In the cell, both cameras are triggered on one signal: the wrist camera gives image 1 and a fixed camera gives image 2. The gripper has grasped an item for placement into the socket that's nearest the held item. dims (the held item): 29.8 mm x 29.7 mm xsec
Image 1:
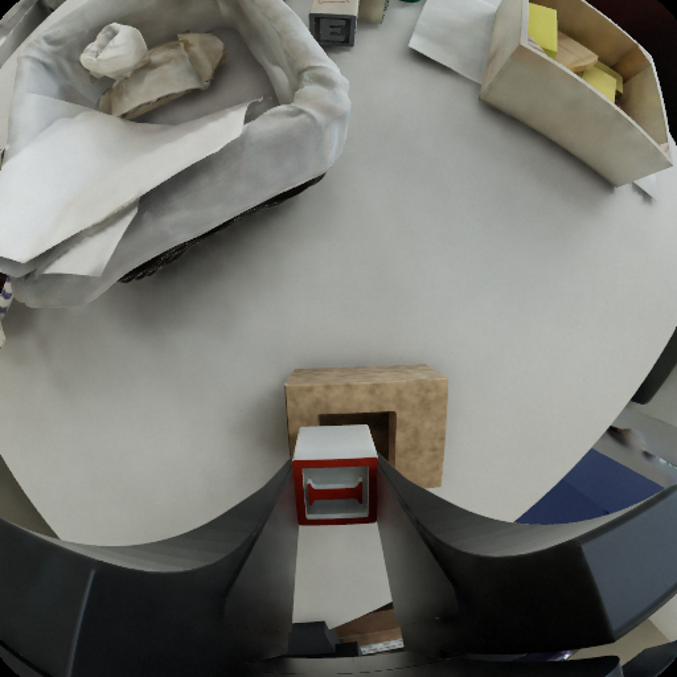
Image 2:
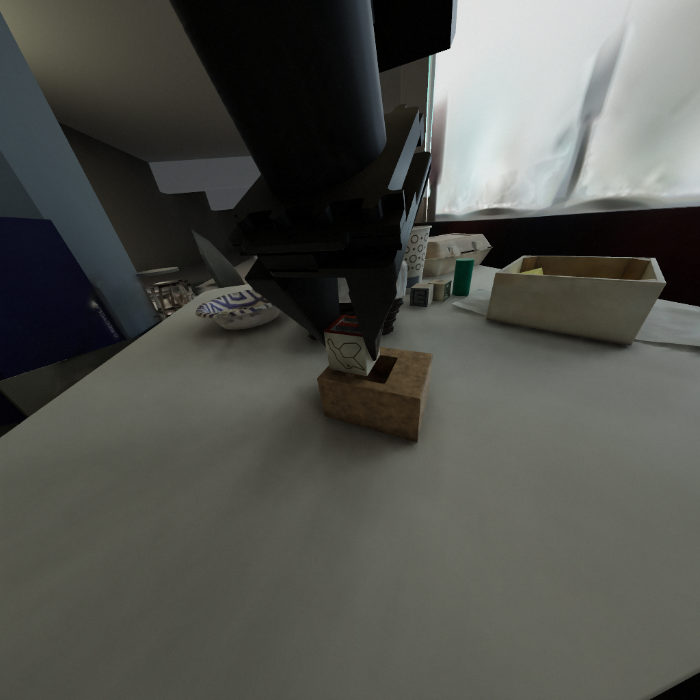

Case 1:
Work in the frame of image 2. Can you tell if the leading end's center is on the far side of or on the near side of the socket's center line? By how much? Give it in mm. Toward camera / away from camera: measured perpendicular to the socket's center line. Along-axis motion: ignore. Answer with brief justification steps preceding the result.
Image 2: leading end at (355, 361), socket at (369, 365)
Image 1: leading end at (334, 456), socket at (357, 449)
Let g be the gap along the axis, d the offset away from image 2's camera, and s the offset to the right in image 2
s ≈ -10.0 mm
In image 2 it looks 3.8 mm out along the axis: 0.84 g + 0.55 d + 0.02 s = 3.8
In image 1 it looks 1.4 mm out along the axis: 0.43 g - 0.87 d - 0.24 s = 1.4
Solving: g = 3.0 mm, d = 2.6 mm
Answer: far side, 2.6 mm
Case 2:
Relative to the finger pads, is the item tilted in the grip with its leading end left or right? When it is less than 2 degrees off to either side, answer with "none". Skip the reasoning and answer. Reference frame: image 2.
none
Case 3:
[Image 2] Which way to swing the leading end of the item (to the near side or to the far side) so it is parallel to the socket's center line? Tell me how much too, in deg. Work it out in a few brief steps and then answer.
Leading end at (355, 361)
30 mm back along its center line: (352, 325)
If it were straight, that would be at (352, 324)
The difference has a component of 0.5 px to the near side
At about 0.57 px/mm, that's 0.5 / 0.57 = 0.9 mm
Its tail end leans asin(0.9 / 30) = 2° that way, so its leading end points to the far side
Answer: near side, 2 degrees
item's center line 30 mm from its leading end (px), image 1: (336, 493)
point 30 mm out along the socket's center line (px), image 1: (363, 482)
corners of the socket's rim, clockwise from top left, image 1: (316, 414), (396, 410), (394, 479), (320, 483)
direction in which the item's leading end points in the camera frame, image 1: [-0.03, -0.11, 0.99]
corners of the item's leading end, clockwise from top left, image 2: (346, 349), (380, 354), (367, 376), (328, 369)
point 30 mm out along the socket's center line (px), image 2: (367, 329)
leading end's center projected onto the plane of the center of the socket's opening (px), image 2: (355, 364)
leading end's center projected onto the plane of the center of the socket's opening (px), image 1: (334, 453)
